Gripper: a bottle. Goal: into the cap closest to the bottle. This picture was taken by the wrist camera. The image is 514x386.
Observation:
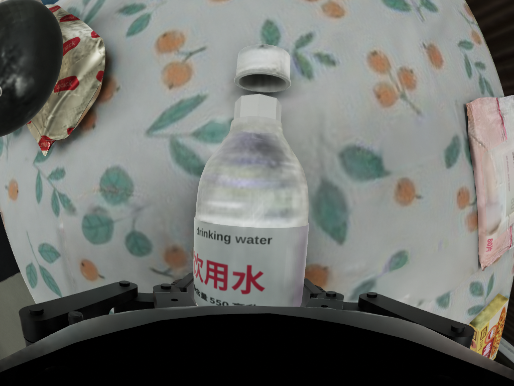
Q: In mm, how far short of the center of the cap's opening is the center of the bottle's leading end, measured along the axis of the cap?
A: 11.8 mm

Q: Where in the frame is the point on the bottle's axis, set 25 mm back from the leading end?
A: (255, 146)

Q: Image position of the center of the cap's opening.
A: (262, 83)

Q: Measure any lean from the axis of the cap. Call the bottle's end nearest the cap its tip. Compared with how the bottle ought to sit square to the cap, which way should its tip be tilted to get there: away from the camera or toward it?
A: Toward it

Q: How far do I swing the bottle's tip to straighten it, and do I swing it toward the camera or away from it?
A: 6°, toward the camera

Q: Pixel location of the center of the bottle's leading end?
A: (258, 103)

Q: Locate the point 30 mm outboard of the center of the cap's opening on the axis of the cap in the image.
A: (259, 135)

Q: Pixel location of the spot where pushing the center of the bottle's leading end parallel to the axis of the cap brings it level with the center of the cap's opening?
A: (259, 83)
